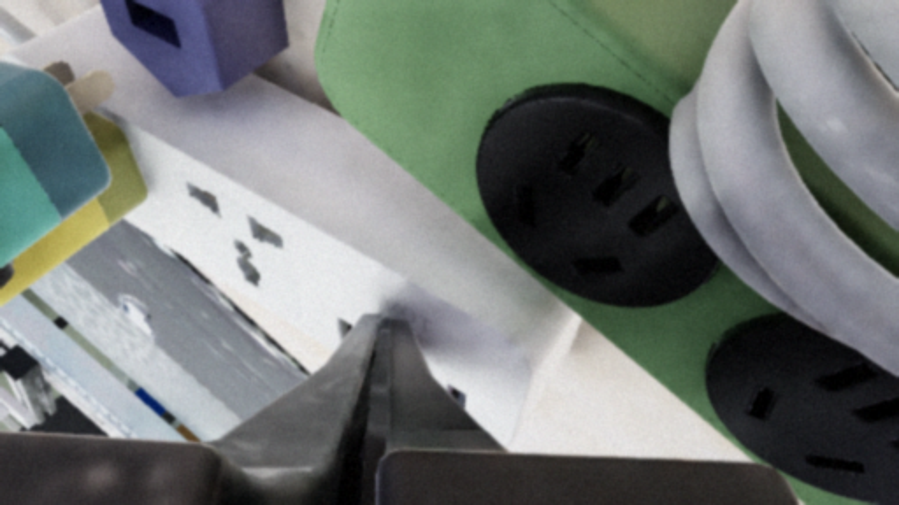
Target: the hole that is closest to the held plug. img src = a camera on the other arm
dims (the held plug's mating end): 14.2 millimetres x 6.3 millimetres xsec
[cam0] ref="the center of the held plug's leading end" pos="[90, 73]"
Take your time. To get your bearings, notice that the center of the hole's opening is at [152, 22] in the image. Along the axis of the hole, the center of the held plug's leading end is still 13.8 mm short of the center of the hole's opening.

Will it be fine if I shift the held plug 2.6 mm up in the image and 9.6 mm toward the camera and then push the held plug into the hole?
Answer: No. Swing the held plug's rear end 5 degrees away from the camera, pivoting on its leading end. Turn it 12 degrees clockwise, as seen from its rear end. Then make that move, and slide it straight in.
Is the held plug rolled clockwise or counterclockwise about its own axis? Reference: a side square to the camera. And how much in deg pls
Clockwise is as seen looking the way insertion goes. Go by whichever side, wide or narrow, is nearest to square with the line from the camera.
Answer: 25 degrees clockwise
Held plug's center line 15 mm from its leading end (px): [29, 110]
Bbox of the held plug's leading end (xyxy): [61, 57, 118, 90]
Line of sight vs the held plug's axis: 63 degrees
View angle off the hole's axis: 62 degrees
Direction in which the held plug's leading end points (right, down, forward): [0.46, -0.64, 0.61]
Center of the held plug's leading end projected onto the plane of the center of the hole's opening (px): [142, 43]
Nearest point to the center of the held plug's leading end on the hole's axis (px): [98, 52]
